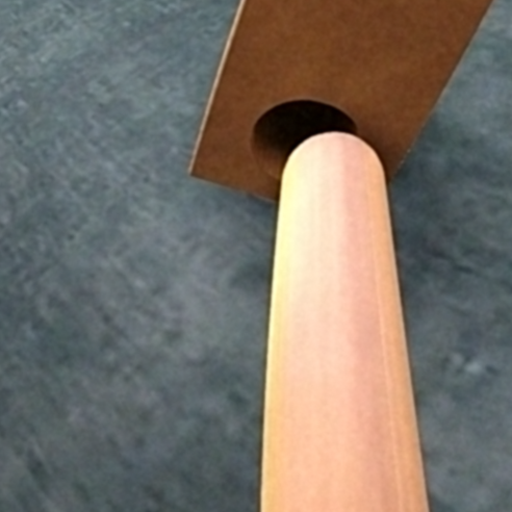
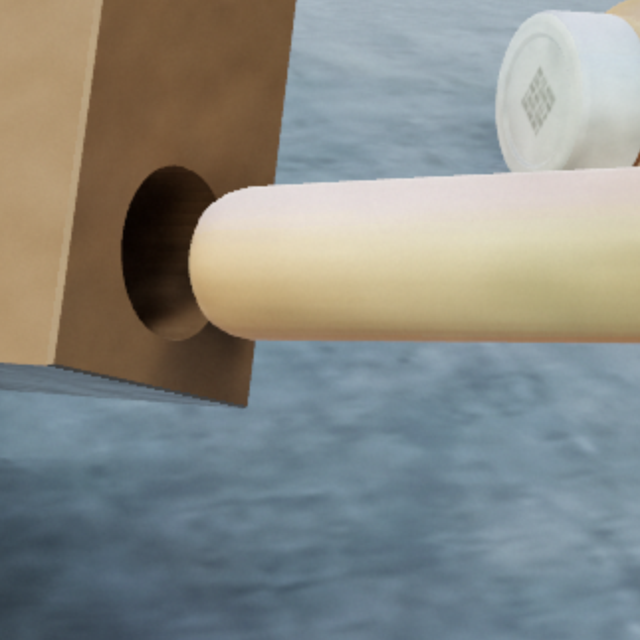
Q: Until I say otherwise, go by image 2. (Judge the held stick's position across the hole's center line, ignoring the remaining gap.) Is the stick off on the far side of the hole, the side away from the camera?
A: Yes
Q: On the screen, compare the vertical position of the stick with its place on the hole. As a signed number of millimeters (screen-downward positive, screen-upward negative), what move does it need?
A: -1 mm
